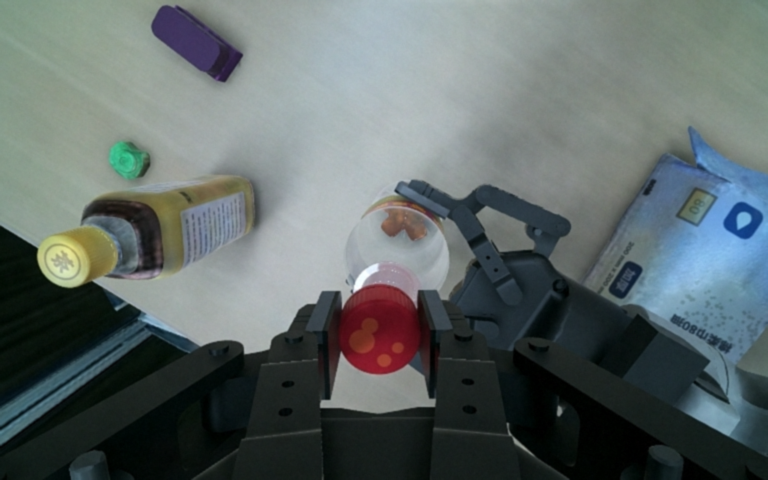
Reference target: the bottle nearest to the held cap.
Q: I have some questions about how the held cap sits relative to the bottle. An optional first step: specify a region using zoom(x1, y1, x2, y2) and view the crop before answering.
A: zoom(300, 200, 460, 360)
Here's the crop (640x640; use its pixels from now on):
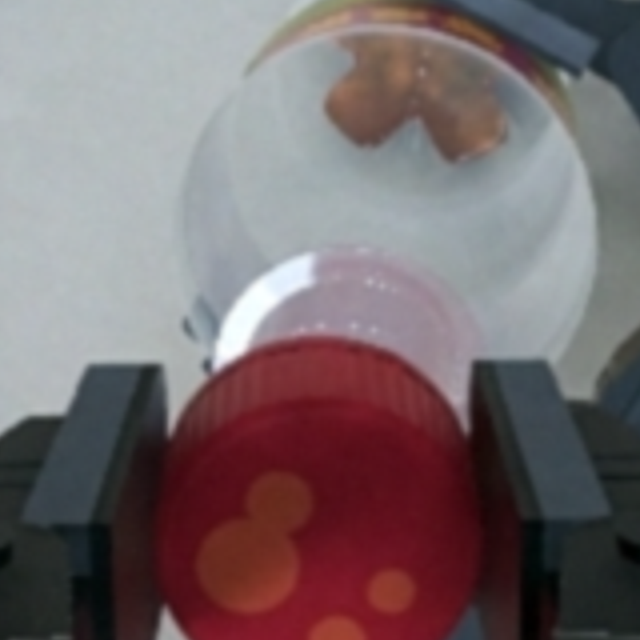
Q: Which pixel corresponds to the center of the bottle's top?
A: x=338, y=429
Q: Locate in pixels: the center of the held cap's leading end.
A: x=317, y=480
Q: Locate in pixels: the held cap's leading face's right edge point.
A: x=468, y=505
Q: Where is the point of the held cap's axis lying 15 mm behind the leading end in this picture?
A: x=320, y=553
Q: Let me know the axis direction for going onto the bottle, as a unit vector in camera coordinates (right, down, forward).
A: [0.08, -0.24, 0.97]
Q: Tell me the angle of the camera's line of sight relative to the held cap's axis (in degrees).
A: 24.7°
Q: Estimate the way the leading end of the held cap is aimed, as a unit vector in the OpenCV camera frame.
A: [-0.02, -0.24, 0.97]
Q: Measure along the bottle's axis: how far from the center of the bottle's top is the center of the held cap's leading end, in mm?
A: 24 mm
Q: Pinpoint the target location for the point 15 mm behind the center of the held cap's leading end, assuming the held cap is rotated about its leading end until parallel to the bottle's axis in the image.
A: x=302, y=552
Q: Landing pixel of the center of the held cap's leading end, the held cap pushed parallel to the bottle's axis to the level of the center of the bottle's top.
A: x=337, y=387
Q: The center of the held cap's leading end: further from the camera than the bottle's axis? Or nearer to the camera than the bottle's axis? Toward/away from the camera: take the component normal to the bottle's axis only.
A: Nearer
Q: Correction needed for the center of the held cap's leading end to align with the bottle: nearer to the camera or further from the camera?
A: Further
